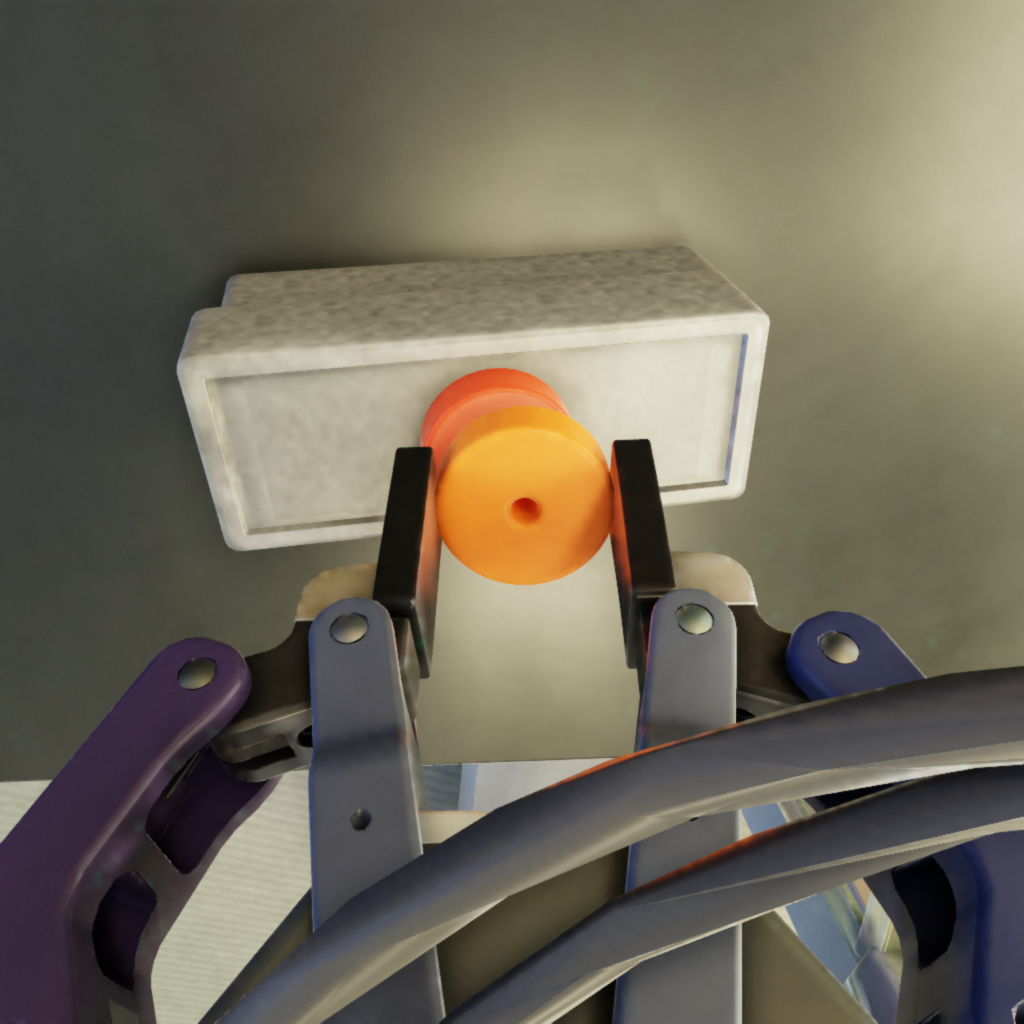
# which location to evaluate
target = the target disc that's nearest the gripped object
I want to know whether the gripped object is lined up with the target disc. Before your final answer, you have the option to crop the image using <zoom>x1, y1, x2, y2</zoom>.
<zoom>340, 340, 690, 690</zoom>
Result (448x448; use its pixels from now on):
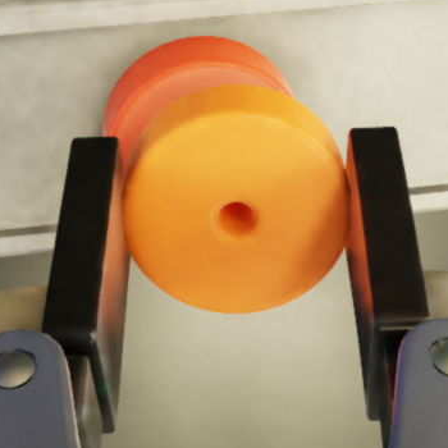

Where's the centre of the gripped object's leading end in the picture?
(235, 184)

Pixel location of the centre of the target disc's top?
(208, 156)

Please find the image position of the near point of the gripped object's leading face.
(206, 84)

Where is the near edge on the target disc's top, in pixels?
(180, 66)

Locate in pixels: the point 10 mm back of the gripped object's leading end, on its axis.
(236, 215)

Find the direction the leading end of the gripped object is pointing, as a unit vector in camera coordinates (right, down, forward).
[0.00, -0.49, 0.87]

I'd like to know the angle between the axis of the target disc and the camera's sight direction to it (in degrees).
29.8°

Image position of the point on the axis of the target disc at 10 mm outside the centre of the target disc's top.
(216, 186)

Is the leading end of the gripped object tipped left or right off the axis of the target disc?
right

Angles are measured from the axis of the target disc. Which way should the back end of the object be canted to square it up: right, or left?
It should be canted right.

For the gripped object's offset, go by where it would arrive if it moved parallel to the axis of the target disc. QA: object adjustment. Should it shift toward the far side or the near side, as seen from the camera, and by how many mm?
Far side, 1.0 mm

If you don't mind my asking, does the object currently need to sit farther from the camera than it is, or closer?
farther

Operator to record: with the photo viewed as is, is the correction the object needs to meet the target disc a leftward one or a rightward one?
Leftward

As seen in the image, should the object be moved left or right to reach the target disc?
Left

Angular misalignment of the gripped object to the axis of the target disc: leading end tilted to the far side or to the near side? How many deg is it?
far side, 5.3°
